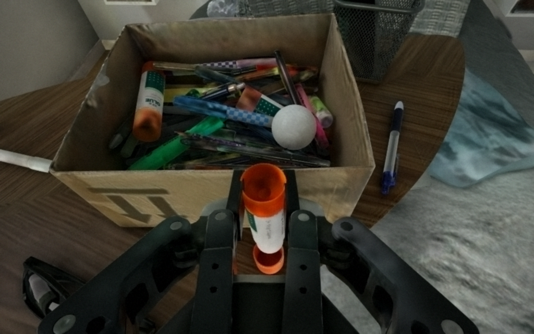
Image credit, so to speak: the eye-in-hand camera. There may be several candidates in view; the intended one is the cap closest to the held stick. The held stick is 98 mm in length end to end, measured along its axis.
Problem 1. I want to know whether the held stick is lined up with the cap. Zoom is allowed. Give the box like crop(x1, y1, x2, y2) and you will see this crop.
crop(200, 190, 320, 310)
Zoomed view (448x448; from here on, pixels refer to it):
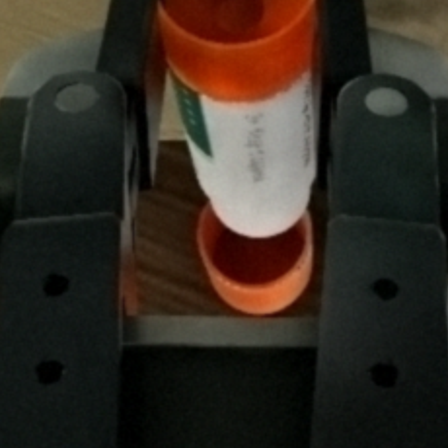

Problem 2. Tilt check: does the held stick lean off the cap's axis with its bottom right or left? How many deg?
left, 0.7°

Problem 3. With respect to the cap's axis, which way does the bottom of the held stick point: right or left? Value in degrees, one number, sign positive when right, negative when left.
-0.7

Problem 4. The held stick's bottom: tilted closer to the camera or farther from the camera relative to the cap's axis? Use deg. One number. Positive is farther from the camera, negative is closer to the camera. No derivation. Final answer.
1.0

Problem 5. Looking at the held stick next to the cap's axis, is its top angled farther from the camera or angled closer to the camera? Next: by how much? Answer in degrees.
closer, 1.0°

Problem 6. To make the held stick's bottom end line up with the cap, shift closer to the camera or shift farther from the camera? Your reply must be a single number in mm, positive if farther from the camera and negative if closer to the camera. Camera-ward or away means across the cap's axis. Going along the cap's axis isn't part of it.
-8

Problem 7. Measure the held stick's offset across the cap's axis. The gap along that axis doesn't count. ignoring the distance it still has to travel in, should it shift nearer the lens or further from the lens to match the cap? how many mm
nearer the lens, 8 mm
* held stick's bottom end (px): (259, 185)
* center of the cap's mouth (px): (254, 230)
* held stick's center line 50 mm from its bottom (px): (249, 99)
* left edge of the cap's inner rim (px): (202, 240)
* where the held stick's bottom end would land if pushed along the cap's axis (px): (260, 193)
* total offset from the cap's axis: 9 mm
